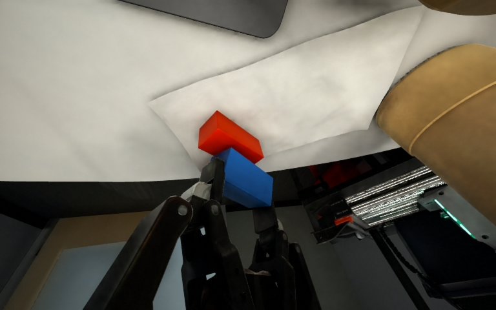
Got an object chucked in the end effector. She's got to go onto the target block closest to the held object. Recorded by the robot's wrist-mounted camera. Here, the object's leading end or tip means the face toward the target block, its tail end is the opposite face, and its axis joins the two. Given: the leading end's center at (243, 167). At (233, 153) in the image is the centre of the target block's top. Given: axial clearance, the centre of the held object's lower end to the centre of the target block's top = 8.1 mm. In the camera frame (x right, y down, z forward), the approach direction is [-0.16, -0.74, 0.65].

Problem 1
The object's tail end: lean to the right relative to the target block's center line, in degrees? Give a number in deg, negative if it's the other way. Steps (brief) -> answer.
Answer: Leading end at (243, 167)
20 mm back along its center line: (240, 186)
If it were straight, that would be at (247, 185)
The difference has a component of 7.2 px to the left
At about 1.13 px/mm, that's 7.2 / 1.13 = 6.4 mm
Its tail end leans asin(6.4 / 20) = 19° that way, so its leading end points to the right
Answer: -19

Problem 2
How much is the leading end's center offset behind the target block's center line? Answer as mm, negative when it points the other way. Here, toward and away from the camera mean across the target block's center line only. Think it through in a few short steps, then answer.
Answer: Leading end at (243, 167), target block at (233, 153)
Gap along the axis ≈ 8.1 mm
Pushed straight on, it lands at (242, 161)
Its miss has a component of 9.0 px away from the viewer
Scale that way ≈ 0.67 px/mm
Offset = 9.0 / 0.67 = 13.4 mm
Answer: +13.4

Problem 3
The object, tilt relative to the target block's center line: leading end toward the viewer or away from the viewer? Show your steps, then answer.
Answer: Leading end at (243, 167)
20 mm back along its center line: (240, 186)
If it were straight, that would be at (247, 185)
The difference has a component of 1.0 px away from the viewer
At about 0.56 px/mm, that's 1.0 / 0.56 = 1.8 mm
Its tail end leans asin(1.8 / 20) = 5° that way, so its leading end points toward the viewer
Answer: Toward

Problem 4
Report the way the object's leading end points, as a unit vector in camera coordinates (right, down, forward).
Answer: [0.16, -0.81, 0.57]

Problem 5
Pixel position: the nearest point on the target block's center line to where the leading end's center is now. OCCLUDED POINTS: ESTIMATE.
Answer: (234, 160)
